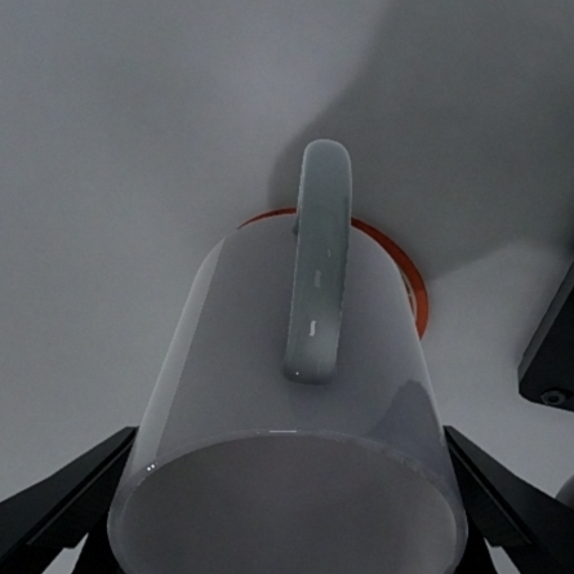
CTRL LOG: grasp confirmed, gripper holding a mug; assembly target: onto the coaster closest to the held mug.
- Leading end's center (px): (300, 308)
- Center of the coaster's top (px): (317, 305)
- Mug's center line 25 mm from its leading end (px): (298, 351)
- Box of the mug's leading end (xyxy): [194, 212, 404, 385]
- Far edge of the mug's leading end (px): (277, 383)
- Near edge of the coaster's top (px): (349, 219)
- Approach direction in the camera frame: [0.22, -0.67, 0.71]
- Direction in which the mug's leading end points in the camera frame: [-0.01, -0.58, 0.81]
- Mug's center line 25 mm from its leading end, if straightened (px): (281, 357)
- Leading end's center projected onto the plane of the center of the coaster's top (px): (321, 253)
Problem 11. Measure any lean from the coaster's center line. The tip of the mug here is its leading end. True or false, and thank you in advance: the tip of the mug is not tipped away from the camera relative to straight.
False
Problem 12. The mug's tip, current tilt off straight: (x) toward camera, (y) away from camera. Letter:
y
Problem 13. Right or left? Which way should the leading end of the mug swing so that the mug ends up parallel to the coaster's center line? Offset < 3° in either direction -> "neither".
Right
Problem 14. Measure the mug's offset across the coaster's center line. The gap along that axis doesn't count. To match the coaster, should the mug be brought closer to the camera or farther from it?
Farther
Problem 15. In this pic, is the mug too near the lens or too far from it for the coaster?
Too near
